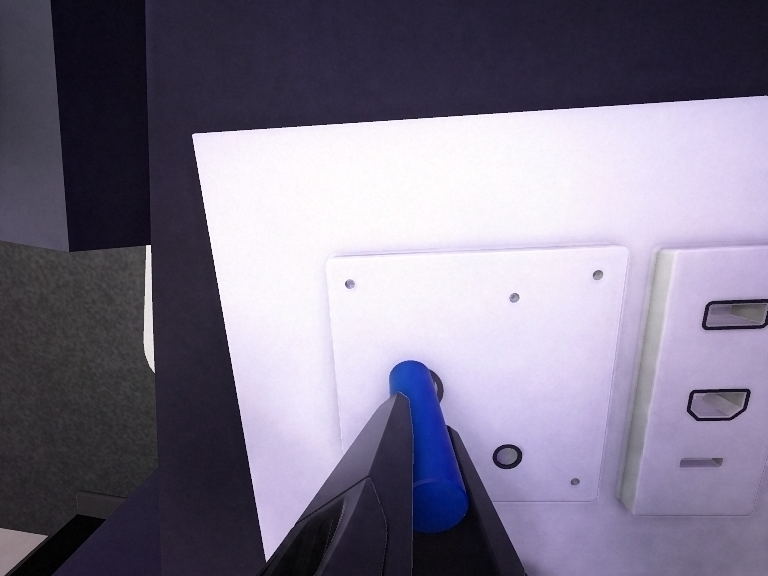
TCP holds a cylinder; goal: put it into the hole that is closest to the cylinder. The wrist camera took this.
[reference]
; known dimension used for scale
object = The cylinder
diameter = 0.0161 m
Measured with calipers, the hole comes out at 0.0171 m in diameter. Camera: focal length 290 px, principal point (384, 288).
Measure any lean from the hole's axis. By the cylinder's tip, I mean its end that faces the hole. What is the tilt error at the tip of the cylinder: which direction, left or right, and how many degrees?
Left, 3°
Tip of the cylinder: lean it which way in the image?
Right
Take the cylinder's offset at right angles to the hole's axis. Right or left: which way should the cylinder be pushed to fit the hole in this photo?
It should be pushed to the right.
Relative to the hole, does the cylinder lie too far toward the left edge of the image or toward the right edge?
It lies too far toward the left edge.
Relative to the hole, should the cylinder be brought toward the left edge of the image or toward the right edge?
It should be brought toward the right edge.
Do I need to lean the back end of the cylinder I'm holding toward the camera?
Yes.
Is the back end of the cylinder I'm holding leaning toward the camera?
No.
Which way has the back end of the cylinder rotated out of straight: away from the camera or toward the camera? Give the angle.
Away from the camera, 5°
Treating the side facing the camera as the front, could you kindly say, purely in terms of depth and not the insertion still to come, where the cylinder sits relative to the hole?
In front of it
